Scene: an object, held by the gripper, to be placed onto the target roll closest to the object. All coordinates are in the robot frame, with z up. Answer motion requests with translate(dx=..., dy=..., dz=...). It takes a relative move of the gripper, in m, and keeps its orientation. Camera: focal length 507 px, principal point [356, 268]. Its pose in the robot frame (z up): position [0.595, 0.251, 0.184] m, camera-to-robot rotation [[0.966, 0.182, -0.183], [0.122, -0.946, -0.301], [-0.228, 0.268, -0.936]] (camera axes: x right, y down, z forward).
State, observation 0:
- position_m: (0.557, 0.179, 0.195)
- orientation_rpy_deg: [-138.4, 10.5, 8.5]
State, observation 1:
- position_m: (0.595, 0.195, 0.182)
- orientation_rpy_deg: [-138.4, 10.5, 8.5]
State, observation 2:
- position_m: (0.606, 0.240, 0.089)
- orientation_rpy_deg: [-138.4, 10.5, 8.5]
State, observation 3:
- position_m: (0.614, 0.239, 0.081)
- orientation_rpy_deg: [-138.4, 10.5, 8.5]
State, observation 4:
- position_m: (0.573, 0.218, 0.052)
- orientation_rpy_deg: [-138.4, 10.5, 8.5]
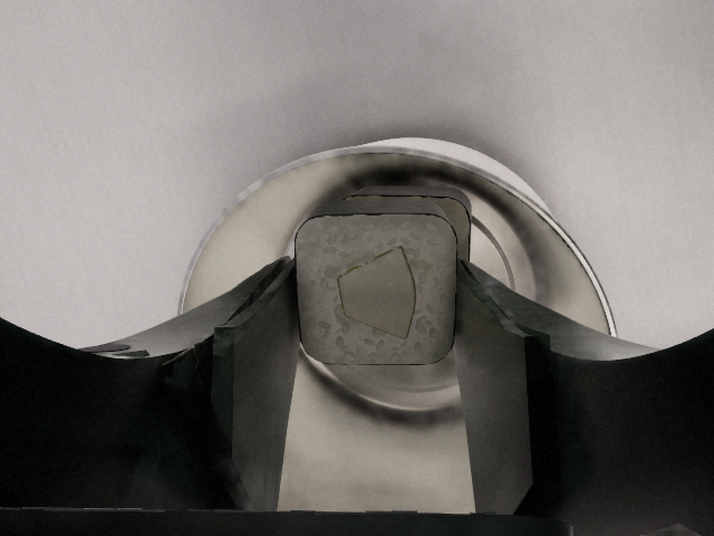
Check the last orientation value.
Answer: [-138.4, 10.5, 8.5]

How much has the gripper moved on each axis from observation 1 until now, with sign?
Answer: (-0.022, 0.023, -0.130)
